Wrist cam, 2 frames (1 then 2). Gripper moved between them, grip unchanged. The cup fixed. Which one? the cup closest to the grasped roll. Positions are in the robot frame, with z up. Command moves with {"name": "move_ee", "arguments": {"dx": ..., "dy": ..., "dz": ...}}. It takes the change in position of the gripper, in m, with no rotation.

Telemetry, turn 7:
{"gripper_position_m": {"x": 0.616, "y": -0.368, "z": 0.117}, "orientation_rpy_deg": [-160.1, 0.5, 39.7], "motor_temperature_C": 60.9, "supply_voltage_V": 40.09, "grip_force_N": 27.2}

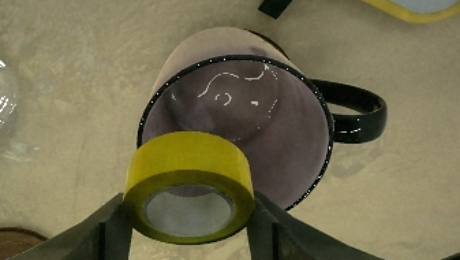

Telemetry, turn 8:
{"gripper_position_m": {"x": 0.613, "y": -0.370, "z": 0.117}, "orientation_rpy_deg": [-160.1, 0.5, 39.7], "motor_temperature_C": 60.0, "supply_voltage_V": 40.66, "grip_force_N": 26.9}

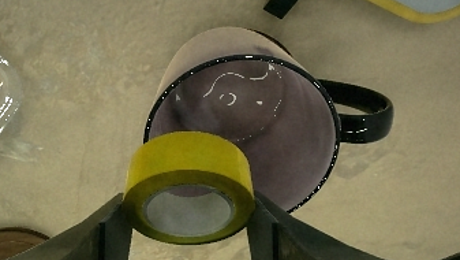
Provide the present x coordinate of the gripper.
0.613 m
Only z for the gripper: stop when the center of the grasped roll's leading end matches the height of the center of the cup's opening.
{"name": "move_ee", "arguments": {"dx": 0.000, "dy": 0.000, "dz": -0.026}}
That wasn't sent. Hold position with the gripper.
{"name": "move_ee", "arguments": {"dx": 0.000, "dy": 0.000, "dz": 0.000}}
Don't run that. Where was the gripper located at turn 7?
{"x": 0.616, "y": -0.368, "z": 0.117}
